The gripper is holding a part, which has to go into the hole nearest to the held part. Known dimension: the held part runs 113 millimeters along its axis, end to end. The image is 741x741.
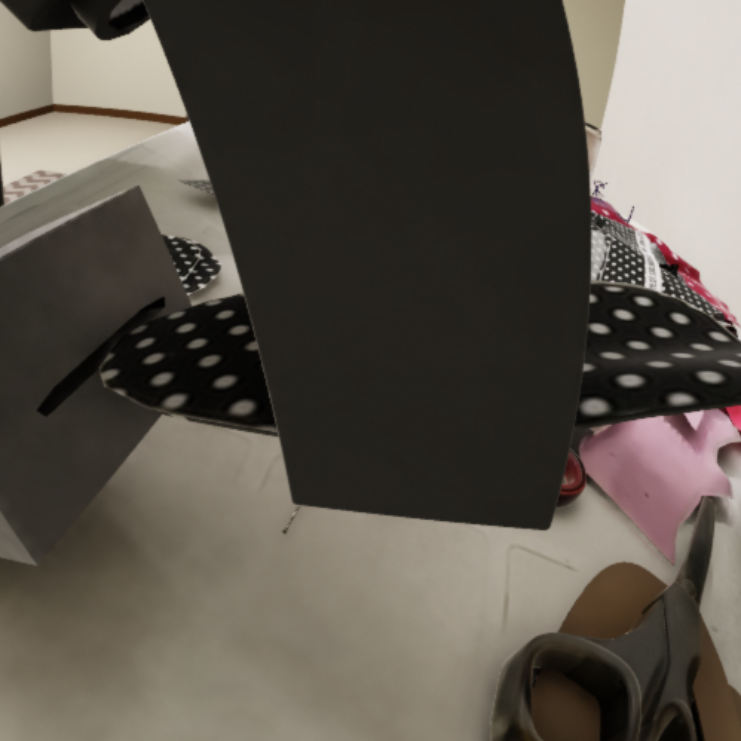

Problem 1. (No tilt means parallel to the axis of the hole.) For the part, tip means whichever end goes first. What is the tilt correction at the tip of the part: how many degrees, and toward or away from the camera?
2° away from the camera

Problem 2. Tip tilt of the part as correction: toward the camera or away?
As correction, the tip should be tilted 2° away from the camera.

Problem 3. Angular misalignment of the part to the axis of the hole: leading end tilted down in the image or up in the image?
up

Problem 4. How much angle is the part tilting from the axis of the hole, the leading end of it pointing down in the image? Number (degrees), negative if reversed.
-6
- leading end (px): [115, 345]
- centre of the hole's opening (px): [111, 346]
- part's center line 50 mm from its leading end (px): [380, 336]
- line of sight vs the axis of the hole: 50°
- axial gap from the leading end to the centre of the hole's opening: 1.3 mm
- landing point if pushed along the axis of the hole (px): [111, 346]
